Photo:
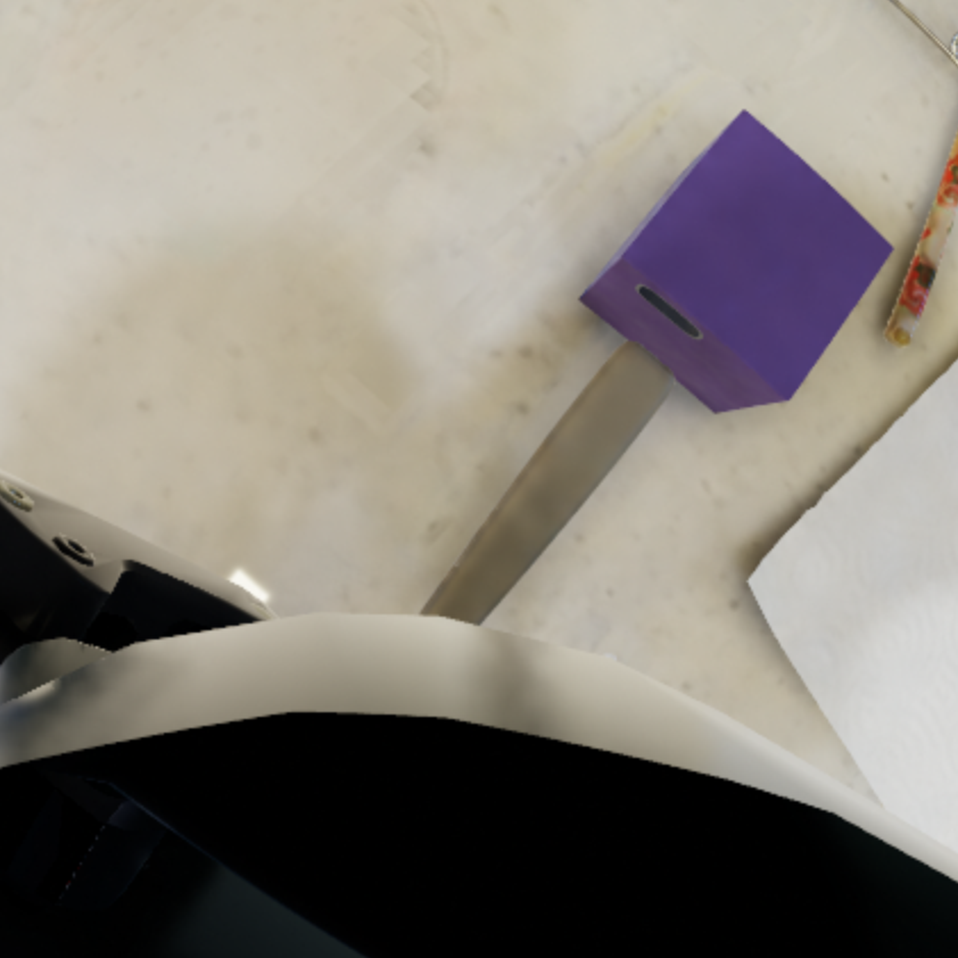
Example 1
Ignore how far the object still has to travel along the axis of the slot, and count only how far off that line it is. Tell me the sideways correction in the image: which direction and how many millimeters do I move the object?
Left, 3 mm
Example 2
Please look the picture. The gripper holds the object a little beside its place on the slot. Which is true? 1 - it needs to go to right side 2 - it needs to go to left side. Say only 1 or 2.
2
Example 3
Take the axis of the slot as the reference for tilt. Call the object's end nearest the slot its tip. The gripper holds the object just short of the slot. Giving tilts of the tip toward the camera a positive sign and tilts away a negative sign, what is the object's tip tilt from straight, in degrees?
+3°
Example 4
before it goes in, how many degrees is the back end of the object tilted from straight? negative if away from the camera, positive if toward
-3°
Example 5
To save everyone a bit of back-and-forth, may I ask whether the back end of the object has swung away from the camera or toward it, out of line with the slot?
Away
